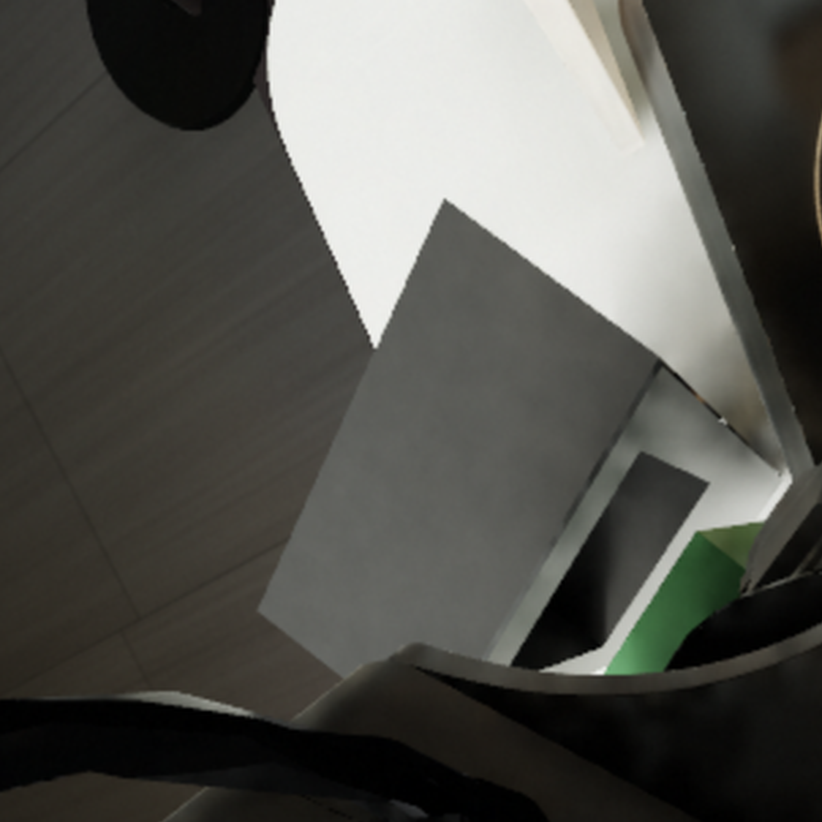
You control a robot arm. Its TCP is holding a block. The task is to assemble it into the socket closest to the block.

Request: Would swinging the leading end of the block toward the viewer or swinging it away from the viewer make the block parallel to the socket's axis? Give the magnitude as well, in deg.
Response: Toward, 1.3°
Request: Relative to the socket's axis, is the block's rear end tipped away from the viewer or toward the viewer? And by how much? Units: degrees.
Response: Toward, 1.3°
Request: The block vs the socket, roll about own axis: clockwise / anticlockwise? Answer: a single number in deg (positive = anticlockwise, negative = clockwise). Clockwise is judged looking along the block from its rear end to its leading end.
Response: 7.1
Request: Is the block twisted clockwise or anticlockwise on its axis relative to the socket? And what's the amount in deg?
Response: Anticlockwise, 7.1°
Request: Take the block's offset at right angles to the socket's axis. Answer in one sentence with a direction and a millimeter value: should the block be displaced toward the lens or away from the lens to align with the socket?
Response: It should be displaced 4 mm away from the lens.
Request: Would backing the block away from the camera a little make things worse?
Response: No
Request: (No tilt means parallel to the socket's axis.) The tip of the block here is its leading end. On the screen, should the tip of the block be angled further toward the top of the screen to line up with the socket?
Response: No
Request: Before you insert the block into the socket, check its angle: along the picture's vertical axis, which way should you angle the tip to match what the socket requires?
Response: Down
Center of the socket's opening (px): (617, 571)
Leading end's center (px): (673, 618)
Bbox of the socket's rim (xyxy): [495, 450, 710, 687]
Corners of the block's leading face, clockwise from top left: (695, 530), (766, 519), (660, 672), (561, 737)
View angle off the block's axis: 78.8°
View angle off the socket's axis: 73.6°
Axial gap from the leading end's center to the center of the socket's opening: 13 mm
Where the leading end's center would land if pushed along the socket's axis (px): (610, 570)
